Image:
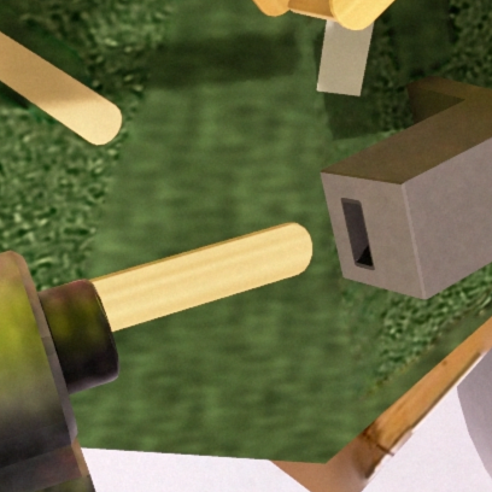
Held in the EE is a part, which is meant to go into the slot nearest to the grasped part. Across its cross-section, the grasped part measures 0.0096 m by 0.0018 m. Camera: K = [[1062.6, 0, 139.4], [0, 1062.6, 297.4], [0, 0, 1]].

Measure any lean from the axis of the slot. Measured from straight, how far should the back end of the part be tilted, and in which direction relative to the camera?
3°, toward the camera

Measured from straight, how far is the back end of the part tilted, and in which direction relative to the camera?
3°, away from the camera

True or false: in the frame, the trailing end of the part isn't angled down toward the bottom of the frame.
True

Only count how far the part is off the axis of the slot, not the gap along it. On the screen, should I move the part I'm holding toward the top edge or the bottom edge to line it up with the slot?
bottom

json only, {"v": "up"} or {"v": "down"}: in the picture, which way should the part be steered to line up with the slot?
{"v": "down"}

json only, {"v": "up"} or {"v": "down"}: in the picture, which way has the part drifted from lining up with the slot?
{"v": "up"}

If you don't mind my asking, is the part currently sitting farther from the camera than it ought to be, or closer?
closer

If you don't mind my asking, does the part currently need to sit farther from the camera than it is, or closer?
farther

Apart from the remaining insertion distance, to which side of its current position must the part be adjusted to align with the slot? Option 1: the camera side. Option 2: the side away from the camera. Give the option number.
2
